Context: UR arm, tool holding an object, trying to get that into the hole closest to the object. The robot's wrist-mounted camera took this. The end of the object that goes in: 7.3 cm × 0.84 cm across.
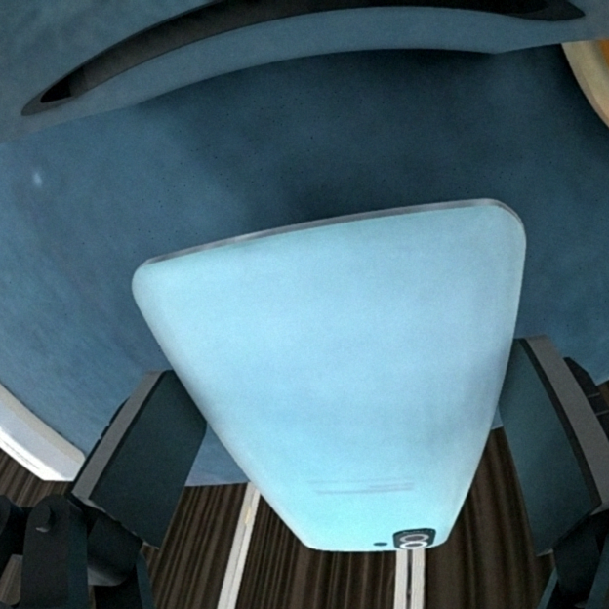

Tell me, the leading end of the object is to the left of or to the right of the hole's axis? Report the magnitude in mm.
Right, 0.3 mm
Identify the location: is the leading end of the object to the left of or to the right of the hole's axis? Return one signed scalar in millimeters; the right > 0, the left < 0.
+0.3
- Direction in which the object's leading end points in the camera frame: [-0.24, -0.82, -0.52]
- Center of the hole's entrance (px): (253, 10)
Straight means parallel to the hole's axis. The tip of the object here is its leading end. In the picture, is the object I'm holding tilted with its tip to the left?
Yes
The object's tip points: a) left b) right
a
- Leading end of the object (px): (295, 225)
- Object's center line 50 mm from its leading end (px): (348, 426)
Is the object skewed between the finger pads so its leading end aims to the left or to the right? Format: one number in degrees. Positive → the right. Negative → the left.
-1
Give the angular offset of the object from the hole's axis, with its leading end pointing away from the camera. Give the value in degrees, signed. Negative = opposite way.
+5
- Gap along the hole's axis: 33.0 mm
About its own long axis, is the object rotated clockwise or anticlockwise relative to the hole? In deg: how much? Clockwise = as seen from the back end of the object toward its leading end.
Clockwise, 1°
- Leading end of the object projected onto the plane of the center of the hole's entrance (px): (255, 10)
